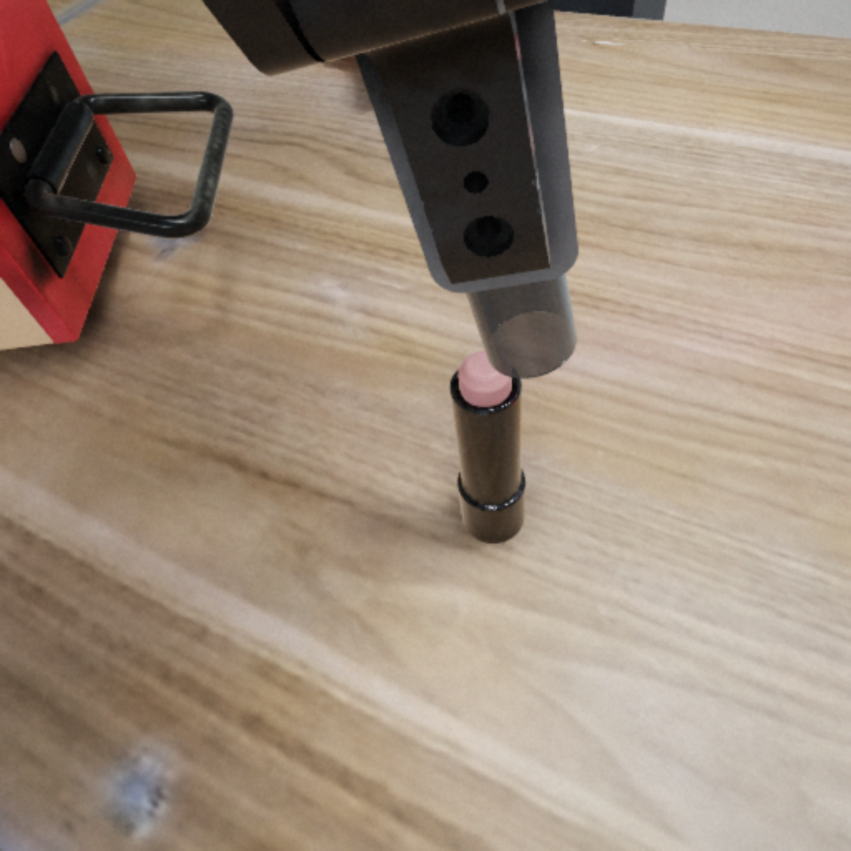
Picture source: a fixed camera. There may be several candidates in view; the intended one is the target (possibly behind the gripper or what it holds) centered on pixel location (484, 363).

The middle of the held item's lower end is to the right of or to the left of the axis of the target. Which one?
right
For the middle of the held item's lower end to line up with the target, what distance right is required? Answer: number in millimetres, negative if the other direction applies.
-9.7
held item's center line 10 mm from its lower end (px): x=521, y=308
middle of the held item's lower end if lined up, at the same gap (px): x=483, y=347
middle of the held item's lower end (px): x=530, y=343
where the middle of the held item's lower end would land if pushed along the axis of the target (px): x=530, y=360
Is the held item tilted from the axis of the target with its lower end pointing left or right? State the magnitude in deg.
11° right
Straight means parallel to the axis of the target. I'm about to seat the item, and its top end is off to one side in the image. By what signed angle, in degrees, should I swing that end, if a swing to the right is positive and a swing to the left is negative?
11°
